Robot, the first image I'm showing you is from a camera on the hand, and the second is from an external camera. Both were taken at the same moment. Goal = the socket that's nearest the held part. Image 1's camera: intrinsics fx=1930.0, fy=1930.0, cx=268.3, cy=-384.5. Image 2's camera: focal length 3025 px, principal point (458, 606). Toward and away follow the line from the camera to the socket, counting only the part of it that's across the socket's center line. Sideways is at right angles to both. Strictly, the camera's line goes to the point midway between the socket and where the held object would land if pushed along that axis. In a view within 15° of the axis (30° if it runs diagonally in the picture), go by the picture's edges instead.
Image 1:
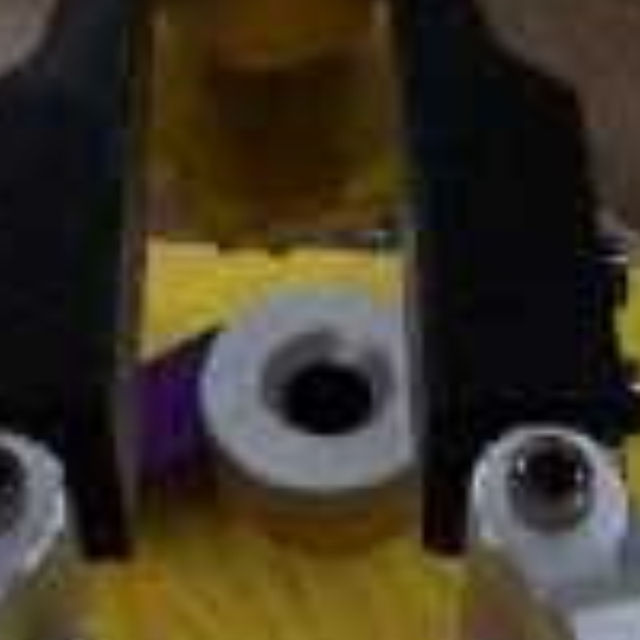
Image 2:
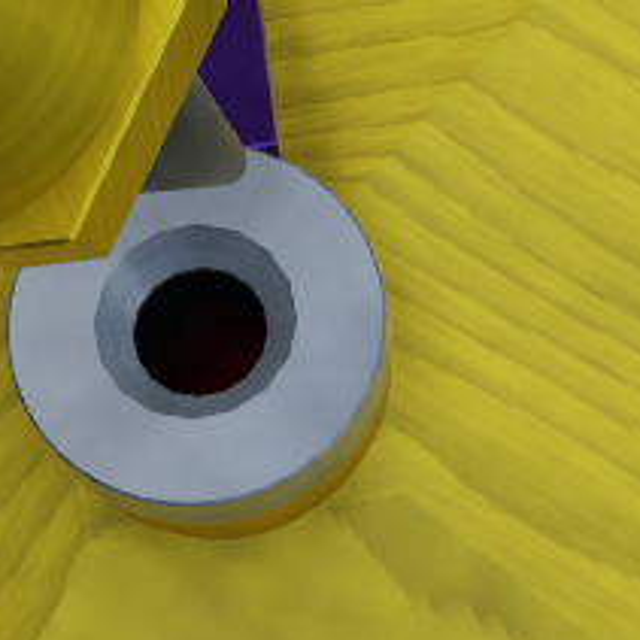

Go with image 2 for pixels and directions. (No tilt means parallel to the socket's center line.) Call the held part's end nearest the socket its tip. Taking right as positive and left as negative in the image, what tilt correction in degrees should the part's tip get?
-20°
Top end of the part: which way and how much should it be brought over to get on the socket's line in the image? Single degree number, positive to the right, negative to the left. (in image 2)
20°
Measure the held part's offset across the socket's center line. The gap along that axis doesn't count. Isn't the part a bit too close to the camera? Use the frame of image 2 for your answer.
No
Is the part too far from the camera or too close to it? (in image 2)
Too far from the camera, by 4.7 mm.
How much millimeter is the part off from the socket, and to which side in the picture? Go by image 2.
6.8 mm to the right
